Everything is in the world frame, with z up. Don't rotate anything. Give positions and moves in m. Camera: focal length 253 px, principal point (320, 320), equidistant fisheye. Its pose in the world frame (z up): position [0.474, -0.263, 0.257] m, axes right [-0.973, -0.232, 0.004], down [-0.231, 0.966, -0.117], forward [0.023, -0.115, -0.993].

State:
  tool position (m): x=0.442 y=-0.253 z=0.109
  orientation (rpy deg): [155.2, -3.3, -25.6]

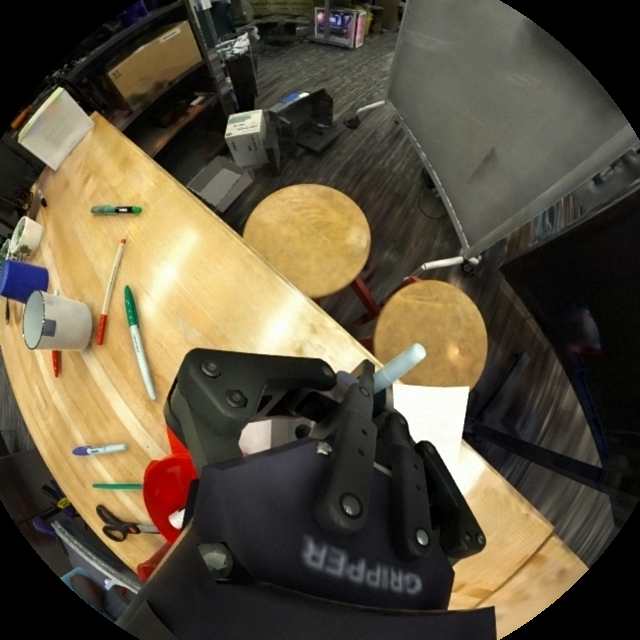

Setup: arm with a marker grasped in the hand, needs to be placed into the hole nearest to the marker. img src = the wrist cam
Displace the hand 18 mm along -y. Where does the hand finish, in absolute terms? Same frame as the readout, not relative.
x=0.442 y=-0.271 z=0.109
